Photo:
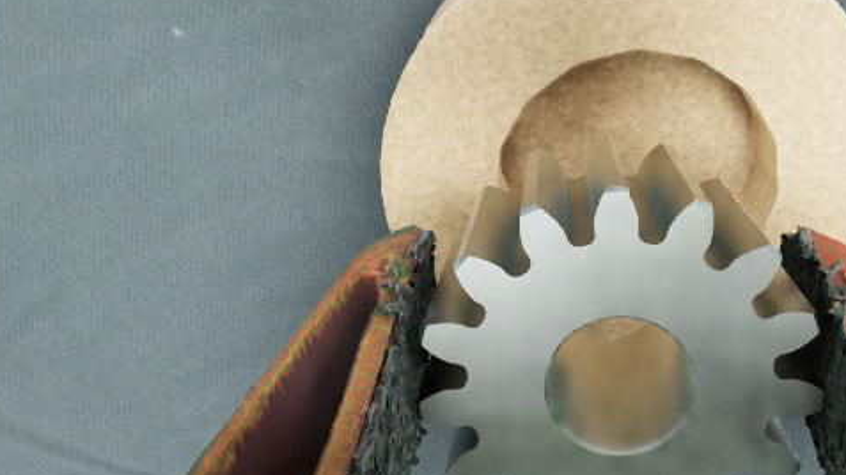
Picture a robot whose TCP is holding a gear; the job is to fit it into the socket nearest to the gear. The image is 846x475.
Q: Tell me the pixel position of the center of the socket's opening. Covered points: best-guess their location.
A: (637, 186)
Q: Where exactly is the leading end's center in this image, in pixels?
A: (604, 287)
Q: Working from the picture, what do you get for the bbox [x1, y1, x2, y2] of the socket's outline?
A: [497, 52, 777, 305]
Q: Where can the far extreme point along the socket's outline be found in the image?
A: (660, 303)
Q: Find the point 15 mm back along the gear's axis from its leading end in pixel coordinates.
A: (612, 339)
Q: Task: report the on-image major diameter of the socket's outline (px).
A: 284
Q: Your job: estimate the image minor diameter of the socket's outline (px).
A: 252
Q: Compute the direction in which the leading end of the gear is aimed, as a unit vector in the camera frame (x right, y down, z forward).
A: [0.01, -0.19, 0.98]
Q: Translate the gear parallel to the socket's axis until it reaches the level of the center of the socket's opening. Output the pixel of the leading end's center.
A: (591, 195)
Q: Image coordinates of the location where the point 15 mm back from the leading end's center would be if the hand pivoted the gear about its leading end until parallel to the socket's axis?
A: (615, 359)
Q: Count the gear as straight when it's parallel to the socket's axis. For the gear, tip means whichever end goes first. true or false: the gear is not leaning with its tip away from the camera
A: false
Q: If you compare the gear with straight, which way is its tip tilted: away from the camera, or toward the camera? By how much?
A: Away from the camera, 10 degrees
